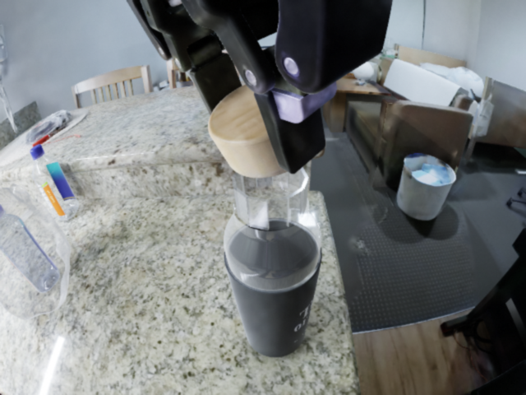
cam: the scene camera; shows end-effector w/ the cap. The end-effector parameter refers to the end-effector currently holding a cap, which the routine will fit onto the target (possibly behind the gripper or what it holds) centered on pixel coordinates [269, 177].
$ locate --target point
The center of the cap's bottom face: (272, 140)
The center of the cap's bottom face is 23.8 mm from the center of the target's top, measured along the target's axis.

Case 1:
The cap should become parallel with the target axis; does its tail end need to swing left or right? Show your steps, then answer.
Lower end at (272, 140)
20 mm back along its center line: (258, 109)
If it were straight, that would be at (270, 102)
The difference has a component of 12.4 px left
At about 2.18 px/mm, that's 12.4 / 2.18 = 5.7 mm
Its tail end leans asin(5.7 / 20) = 17° that way, so its lower end points right
Answer: Right

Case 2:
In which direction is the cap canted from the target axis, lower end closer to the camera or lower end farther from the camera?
Farther
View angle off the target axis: 56 degrees
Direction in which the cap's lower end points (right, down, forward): [0.33, 0.55, 0.76]
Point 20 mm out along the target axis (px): (268, 145)
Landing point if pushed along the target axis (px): (273, 178)
